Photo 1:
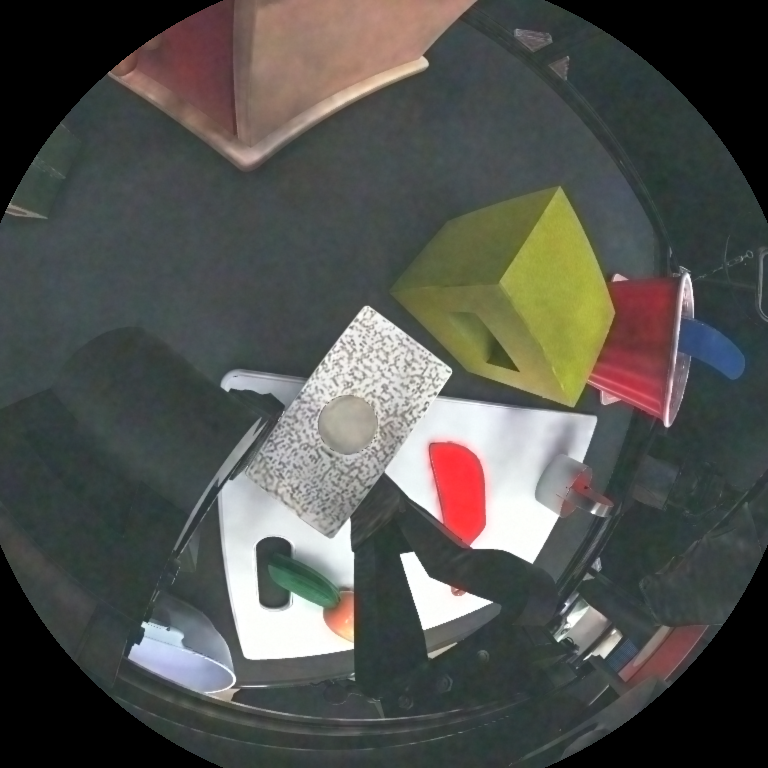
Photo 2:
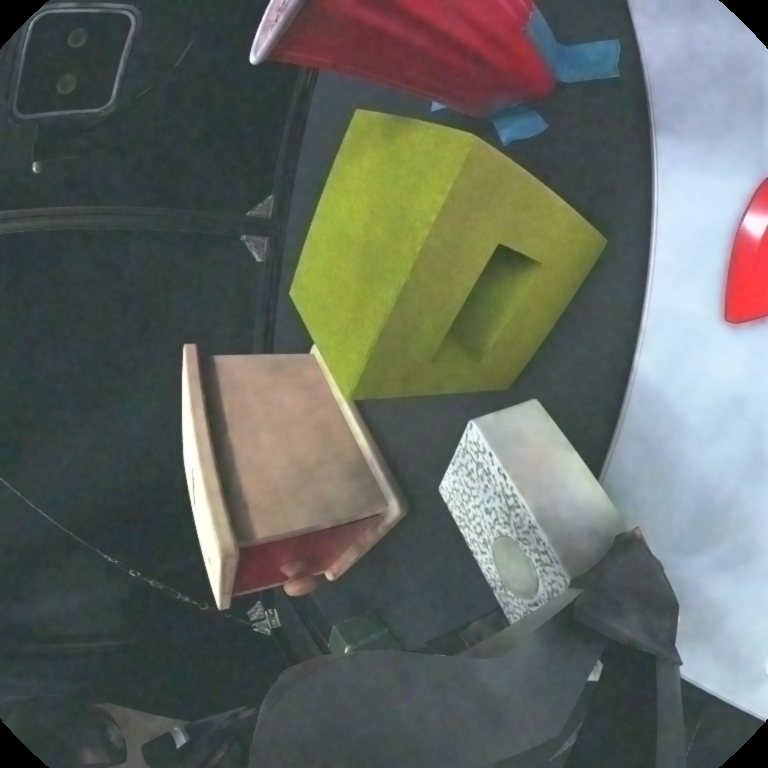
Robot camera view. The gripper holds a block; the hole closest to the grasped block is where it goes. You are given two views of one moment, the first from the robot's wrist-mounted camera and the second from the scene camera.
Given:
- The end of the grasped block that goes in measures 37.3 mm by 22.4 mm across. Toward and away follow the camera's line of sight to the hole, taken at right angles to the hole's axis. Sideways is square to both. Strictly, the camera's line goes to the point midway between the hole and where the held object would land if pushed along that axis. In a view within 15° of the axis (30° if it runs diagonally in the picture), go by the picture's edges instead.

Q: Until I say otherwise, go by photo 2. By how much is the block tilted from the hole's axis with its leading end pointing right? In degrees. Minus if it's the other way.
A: 3
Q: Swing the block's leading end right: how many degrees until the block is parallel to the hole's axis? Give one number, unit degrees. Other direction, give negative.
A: -3
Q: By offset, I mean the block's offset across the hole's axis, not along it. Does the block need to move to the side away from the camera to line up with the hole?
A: No
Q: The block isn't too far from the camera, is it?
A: Yes, it is.
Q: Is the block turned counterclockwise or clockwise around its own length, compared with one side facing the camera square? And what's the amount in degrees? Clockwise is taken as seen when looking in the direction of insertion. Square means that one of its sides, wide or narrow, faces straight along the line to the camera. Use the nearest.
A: clockwise, 34 degrees
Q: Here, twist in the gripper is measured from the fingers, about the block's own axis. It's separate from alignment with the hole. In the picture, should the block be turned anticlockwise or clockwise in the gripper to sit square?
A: clockwise
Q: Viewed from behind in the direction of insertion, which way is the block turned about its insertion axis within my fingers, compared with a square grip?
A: Anticlockwise
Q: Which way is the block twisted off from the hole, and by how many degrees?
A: Counterclockwise, 19°
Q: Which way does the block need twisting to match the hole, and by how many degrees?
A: Clockwise, 19°
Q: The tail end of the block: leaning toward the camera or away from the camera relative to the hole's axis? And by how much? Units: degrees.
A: toward, 4 degrees
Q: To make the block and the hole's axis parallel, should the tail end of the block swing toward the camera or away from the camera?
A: away
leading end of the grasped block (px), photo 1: (402, 342)
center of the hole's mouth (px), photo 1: (481, 341)
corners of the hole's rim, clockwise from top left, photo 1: (439, 311), (475, 312), (521, 372), (485, 362)
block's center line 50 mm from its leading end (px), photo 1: (322, 457)
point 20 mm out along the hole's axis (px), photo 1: (456, 378)
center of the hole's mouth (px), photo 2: (489, 311)
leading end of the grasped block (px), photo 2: (483, 447)
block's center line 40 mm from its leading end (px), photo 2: (557, 564)
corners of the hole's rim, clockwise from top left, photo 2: (498, 242), (543, 264), (480, 363), (429, 362)
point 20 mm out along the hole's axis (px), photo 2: (536, 356)
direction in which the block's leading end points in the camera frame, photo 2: [-0.38, -0.69, 0.62]
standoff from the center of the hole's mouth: 24.6 mm
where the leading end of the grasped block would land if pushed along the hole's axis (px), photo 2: (439, 388)
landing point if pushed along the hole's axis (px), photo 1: (440, 292)
